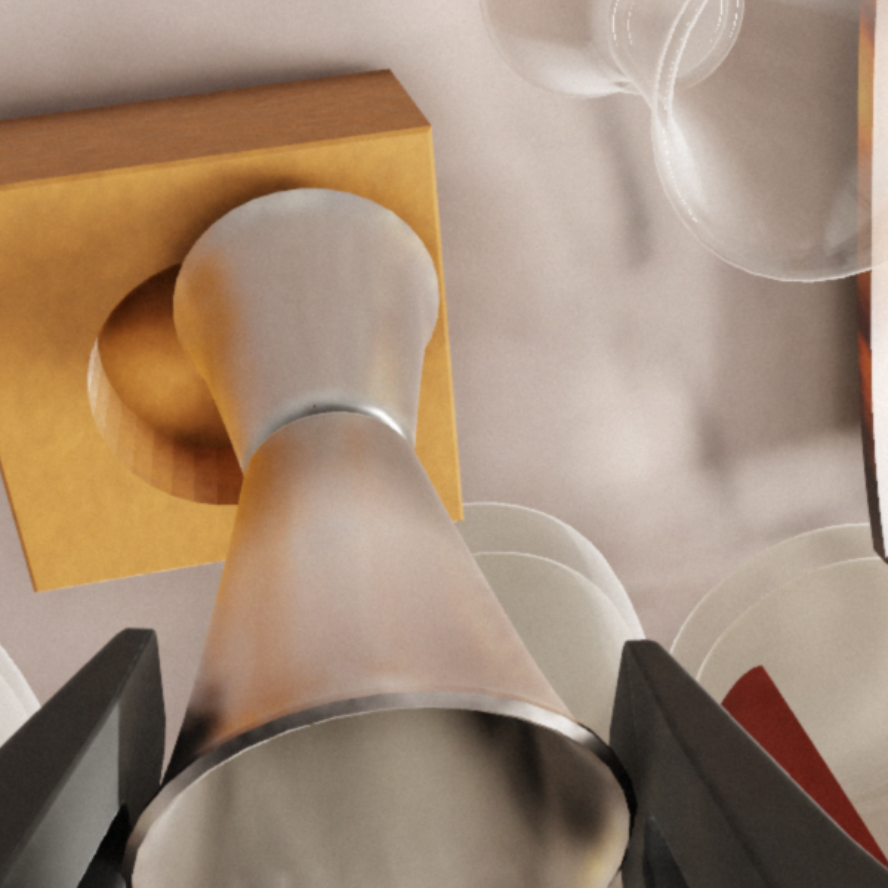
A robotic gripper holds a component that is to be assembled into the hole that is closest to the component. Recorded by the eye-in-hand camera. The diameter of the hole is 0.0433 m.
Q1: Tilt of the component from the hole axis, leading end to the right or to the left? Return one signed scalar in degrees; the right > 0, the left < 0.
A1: 2
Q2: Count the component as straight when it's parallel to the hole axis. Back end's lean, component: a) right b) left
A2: b
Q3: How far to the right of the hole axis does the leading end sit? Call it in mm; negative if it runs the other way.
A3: 13
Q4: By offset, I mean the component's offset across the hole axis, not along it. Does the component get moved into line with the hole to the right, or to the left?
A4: left
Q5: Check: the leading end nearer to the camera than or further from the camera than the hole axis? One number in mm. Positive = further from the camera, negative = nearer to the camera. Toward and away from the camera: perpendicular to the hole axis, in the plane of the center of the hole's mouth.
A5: -13
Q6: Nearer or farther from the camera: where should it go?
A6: farther
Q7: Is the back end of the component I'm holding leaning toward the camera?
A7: No.
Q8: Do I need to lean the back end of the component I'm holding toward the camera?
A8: Yes.
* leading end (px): (307, 306)
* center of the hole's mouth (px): (232, 385)
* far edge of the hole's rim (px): (250, 503)
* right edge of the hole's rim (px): (371, 366)
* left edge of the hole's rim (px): (90, 405)
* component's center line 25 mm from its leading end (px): (322, 408)
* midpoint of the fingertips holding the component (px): (388, 683)
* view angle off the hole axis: 27°
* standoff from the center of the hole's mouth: 4 mm
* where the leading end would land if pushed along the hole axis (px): (305, 295)
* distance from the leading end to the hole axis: 19 mm
